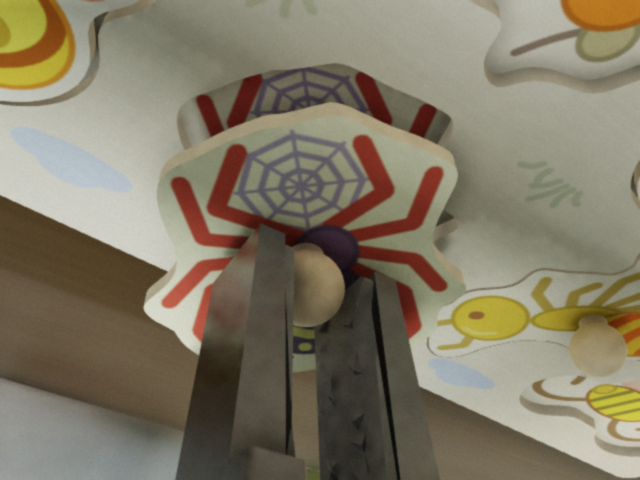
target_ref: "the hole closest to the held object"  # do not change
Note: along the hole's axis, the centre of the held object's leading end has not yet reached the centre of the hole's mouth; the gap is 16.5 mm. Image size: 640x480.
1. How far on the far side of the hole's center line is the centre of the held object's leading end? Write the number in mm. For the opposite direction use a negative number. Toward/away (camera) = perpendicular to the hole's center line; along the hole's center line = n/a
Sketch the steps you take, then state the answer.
Leading end at (302, 258), hole at (307, 197)
Gap along the axis ≈ 16.5 mm
Pushed straight in, it lands at (310, 189)
Its miss has a component of 8.1 px nearer to the camera
Scale that way ≈ 3.31 px/mm
Offset = 8.1 / 3.31 = 2.4 mm
Answer: -2.4

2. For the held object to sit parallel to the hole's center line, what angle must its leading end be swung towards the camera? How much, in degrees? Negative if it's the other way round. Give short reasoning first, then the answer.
Leading end at (302, 258)
10 mm back along its center line: (302, 301)
If it were straight, that would be at (296, 306)
The difference has a component of 5.2 px nearer to the camera
At about 3.04 px/mm, that's 5.2 / 3.04 = 1.7 mm
Its rear end leans asin(1.7 / 10) = 10° that way, so its leading end points further from the camera
Answer: 10

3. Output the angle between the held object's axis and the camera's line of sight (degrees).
46°
